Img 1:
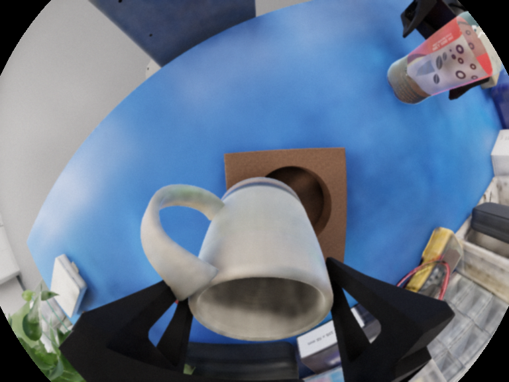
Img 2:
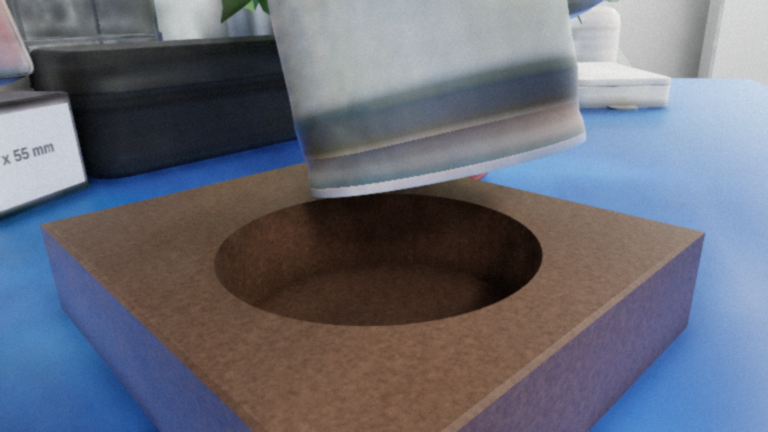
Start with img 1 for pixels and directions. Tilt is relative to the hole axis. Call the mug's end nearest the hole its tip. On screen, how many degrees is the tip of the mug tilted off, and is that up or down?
15°, up
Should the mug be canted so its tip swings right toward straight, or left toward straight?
Right
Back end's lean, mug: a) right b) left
a
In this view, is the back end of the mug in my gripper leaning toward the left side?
No
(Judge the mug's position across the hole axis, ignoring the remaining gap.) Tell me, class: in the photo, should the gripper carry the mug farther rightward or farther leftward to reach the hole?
It should carry it farther rightward.
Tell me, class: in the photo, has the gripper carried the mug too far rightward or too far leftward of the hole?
It has carried it too far leftward.
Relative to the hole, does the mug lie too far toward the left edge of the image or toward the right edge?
It lies too far toward the left edge.
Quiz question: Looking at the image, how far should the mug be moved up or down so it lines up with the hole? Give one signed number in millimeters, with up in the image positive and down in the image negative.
+7.7 mm
